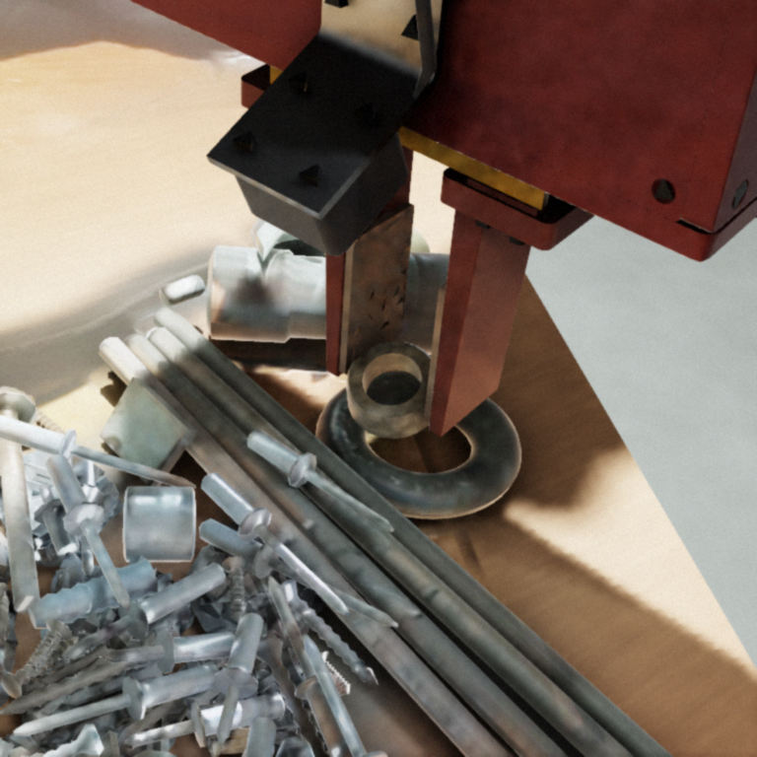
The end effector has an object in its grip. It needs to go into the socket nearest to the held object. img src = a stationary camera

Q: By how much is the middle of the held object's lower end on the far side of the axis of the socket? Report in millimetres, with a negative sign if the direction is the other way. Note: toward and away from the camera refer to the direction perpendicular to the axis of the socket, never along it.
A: -6.0

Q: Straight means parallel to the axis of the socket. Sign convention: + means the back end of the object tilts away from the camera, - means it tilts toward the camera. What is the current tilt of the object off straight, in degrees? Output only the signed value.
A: -24.6

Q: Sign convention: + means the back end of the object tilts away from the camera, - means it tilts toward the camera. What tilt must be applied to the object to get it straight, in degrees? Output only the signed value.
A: +24.6

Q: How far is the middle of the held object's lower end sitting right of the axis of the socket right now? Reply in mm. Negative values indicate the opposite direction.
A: -7.7
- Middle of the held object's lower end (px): (394, 395)
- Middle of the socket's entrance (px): (421, 427)
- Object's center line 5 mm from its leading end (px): (393, 385)
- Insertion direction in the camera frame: [-0.12, 0.78, 0.62]
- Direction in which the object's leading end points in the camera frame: [0.10, 0.48, 0.87]
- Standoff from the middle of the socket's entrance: 13.4 mm
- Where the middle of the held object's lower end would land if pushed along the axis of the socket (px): (388, 437)
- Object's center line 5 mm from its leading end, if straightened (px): (397, 379)
